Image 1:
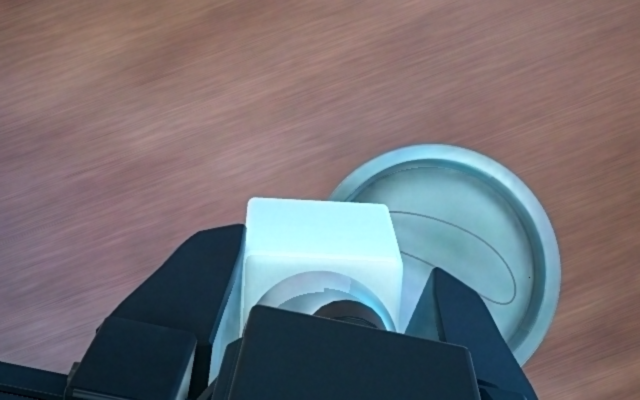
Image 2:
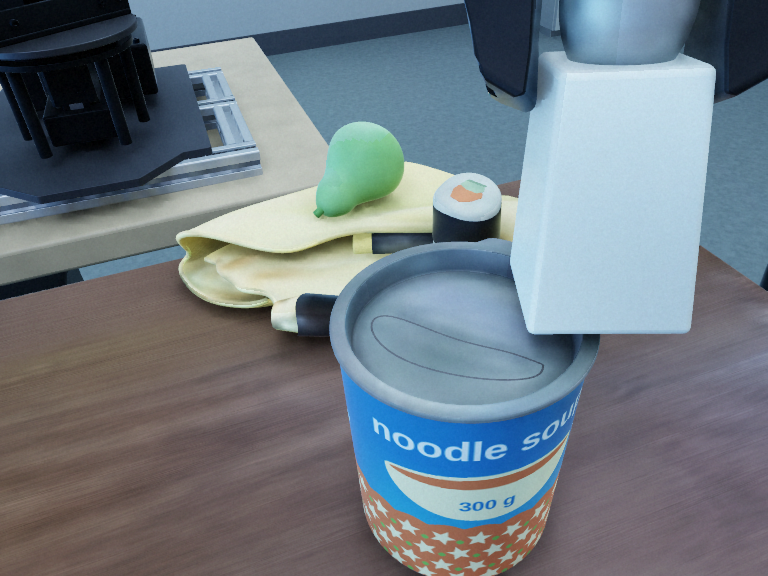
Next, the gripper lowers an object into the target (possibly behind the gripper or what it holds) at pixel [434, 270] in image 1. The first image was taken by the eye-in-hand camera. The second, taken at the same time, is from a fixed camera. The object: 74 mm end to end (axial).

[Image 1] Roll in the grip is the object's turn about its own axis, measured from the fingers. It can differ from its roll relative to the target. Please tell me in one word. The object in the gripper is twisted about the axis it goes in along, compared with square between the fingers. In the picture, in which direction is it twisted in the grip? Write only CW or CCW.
CCW
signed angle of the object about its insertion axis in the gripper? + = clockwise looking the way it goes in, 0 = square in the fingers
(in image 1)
-9°
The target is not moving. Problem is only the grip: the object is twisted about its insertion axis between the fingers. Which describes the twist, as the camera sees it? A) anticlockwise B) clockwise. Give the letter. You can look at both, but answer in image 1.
A
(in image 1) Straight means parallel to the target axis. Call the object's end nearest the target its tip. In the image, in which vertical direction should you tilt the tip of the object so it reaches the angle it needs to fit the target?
Down
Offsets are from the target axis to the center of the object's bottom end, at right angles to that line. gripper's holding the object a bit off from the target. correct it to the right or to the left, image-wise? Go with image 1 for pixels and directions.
to the right
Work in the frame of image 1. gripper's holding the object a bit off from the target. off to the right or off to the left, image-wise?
to the left
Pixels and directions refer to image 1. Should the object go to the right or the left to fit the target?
It should go to the right.
